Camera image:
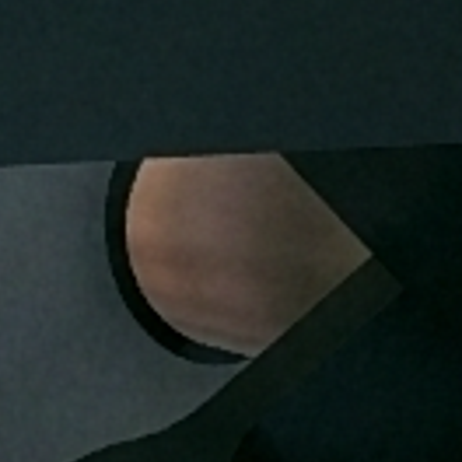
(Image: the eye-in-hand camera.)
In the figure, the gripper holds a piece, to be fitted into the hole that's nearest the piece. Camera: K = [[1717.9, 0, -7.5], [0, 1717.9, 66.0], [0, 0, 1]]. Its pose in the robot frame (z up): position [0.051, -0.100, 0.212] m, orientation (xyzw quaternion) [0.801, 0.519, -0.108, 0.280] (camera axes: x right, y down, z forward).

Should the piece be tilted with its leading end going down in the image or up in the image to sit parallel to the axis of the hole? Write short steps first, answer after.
Leading end at (229, 224)
20 mm back along its center line: (322, 235)
If it were straight, that would be at (354, 212)
The difference has a component of 19.8 px down in the image
At about 9.98 px/mm, that's 19.8 / 9.98 = 2.0 mm
Its rear end leans asin(2.0 / 20) = 6° that way, so its leading end points up in the image
=> down
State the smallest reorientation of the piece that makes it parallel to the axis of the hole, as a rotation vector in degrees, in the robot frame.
[-13, 0, 0]
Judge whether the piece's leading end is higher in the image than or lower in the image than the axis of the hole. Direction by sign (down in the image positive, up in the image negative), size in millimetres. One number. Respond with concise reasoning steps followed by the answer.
Leading end at (229, 224), hole at (215, 229)
Gap along the axis ≈ 4.7 mm
Pushed straight in, it lands at (203, 227)
Its miss has a component of 2.8 px up in the image
Scale that way ≈ 8.83 px/mm
Offset = 2.8 / 8.83 = 0.3 mm
=> -0.3
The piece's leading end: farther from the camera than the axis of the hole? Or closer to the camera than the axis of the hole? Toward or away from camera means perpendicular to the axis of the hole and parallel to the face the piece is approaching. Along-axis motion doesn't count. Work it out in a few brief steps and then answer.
Leading end at (229, 224), hole at (215, 229)
Gap along the axis ≈ 4.7 mm
Pushed straight in, it lands at (203, 227)
Its miss has a component of 11.3 px closer to the camera
Scale that way ≈ 6.94 px/mm
Offset = 11.3 / 6.94 = 1.6 mm
=> closer
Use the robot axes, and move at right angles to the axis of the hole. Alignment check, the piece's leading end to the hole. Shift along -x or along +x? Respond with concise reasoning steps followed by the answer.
Move down in the image ≈ 0.3 mm, along [0.91, -0.17, 0.37]
Move farther from the camera ≈ 1.6 mm, along [0.41, 0.37, -0.83]
x: 0.3 × 0.91 + 1.6 × 0.41 = 0.9 mm
=> +x
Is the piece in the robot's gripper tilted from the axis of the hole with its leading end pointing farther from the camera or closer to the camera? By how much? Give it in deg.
12° farther
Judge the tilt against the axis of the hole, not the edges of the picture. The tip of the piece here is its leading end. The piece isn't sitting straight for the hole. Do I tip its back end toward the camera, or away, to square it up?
Away
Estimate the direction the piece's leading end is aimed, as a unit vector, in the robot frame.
[-0.01, -0.80, -0.61]
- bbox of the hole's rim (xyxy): [104, 95, 317, 365]
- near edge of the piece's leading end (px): (121, 233)
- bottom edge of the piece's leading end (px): (238, 342)
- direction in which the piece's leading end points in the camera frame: [-0.33, 0.03, 0.94]
